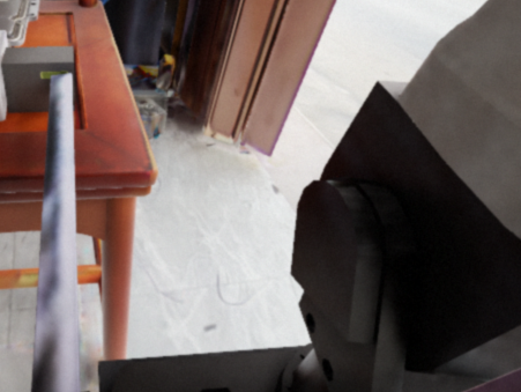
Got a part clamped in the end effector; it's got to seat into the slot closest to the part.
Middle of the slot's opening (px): (54, 75)
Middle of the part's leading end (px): (61, 75)
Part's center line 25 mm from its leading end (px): (61, 91)
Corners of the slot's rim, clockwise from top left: (41, 72), (67, 71), (67, 77), (42, 78)
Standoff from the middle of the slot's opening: 6 mm
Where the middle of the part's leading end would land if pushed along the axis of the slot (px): (61, 72)
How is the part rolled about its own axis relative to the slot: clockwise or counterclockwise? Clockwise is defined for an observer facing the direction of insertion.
Counterclockwise
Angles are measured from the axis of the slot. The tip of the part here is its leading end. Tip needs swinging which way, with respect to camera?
Away from the camera.
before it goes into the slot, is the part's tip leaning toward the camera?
yes
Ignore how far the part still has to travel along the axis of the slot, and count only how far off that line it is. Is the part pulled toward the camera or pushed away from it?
pulled
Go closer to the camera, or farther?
Farther.
